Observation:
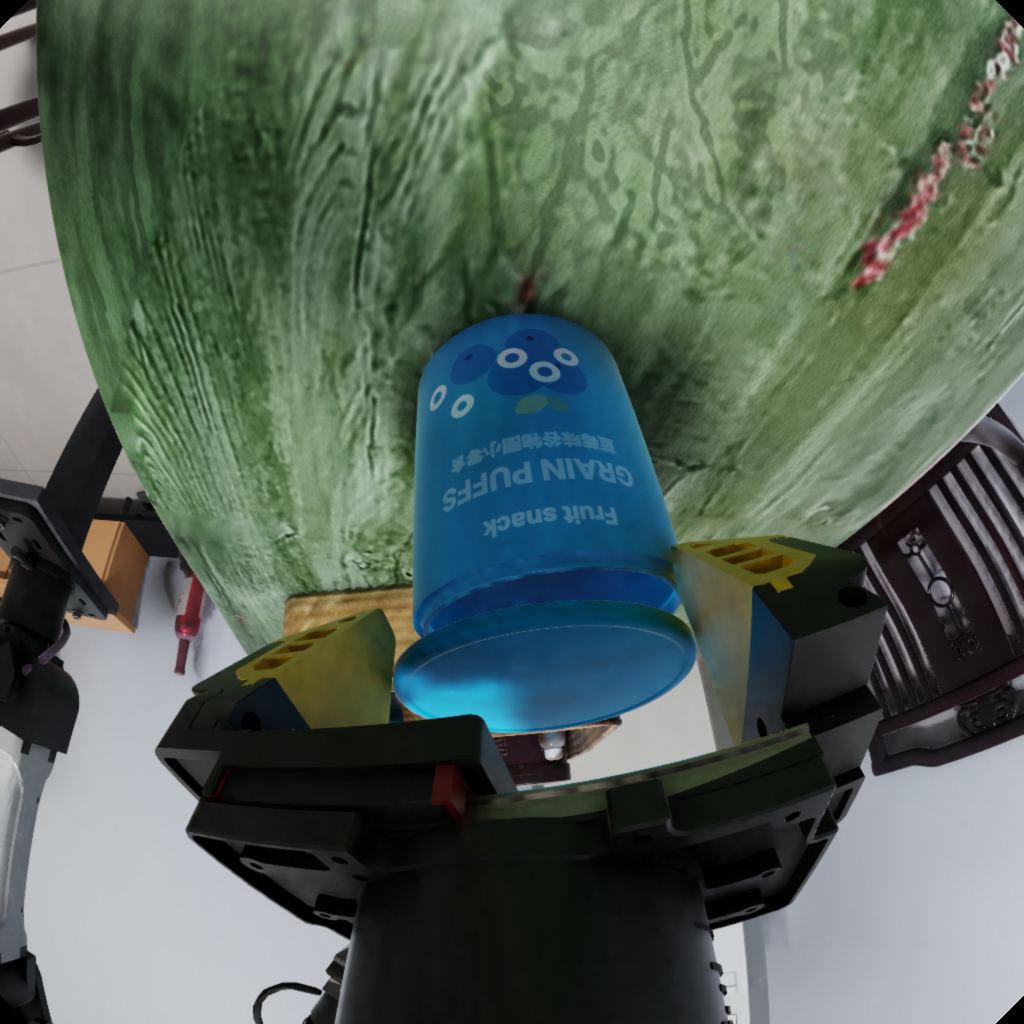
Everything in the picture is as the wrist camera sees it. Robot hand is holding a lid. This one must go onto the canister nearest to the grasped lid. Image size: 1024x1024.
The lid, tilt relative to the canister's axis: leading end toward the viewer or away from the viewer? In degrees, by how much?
Away, 8 deg
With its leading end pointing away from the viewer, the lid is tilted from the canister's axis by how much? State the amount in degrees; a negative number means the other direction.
8
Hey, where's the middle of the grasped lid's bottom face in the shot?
(546, 677)
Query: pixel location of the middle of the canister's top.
(554, 627)
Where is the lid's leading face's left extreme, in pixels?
(401, 690)
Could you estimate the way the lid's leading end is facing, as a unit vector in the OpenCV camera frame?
[-0.07, -0.75, 0.66]
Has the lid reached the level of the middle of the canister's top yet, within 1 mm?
No
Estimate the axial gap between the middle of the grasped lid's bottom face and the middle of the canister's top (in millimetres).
16.8 mm
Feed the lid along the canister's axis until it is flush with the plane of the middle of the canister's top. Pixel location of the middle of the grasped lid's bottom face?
(540, 630)
